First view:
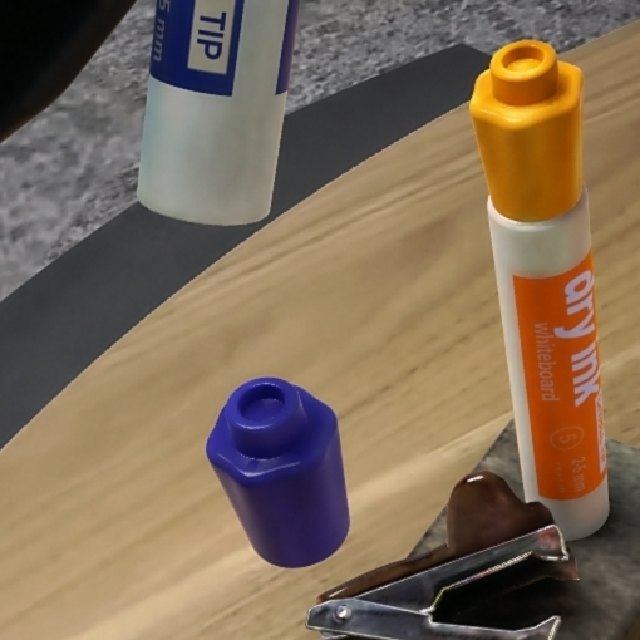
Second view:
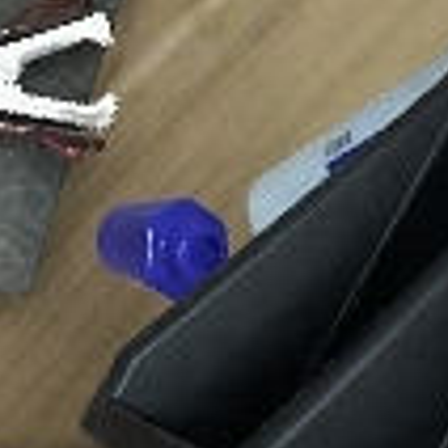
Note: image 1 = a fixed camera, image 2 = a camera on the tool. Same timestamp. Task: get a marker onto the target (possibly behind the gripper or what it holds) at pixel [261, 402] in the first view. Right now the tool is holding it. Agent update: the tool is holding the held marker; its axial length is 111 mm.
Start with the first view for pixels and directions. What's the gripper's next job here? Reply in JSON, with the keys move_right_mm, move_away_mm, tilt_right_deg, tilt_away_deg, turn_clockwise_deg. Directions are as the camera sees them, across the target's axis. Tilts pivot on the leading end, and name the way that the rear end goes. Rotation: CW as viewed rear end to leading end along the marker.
{"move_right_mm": -0.3, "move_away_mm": -7.7, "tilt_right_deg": -23, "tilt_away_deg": -19, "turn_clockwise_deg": 0}
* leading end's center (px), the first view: (203, 204)
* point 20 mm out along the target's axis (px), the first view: (229, 300)
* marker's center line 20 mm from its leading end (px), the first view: (222, 49)
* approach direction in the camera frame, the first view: [0.26, 0.64, 0.72]
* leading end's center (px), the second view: (290, 227)
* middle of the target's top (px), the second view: (204, 254)
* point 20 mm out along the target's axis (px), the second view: (269, 264)
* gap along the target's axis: 30.5 mm
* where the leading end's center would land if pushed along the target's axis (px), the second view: (187, 216)
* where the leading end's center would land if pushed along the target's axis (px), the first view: (252, 365)
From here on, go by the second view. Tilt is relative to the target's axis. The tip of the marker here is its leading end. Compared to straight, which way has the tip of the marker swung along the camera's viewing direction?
Toward the camera
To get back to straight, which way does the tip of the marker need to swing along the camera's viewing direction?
Away from the camera
